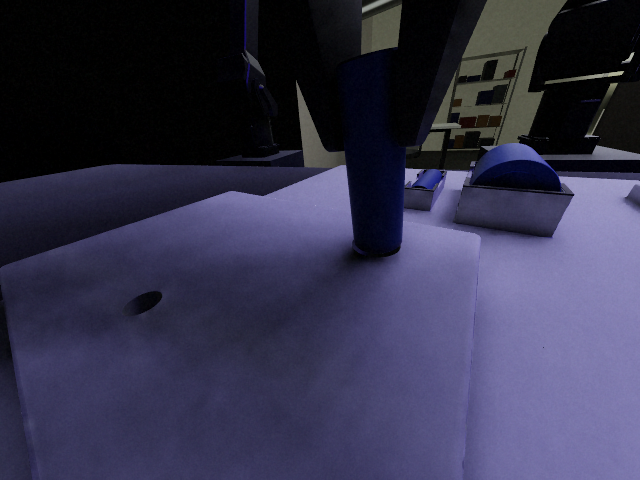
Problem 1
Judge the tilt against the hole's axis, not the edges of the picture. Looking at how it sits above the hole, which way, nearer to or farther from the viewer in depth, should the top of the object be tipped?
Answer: Away from the viewer
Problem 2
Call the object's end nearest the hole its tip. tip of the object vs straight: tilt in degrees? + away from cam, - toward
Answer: +5°
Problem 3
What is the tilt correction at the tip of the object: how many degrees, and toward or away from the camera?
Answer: 5° toward the camera
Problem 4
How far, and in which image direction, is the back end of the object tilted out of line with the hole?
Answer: 5° to the left
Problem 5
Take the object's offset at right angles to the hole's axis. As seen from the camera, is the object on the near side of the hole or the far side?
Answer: near
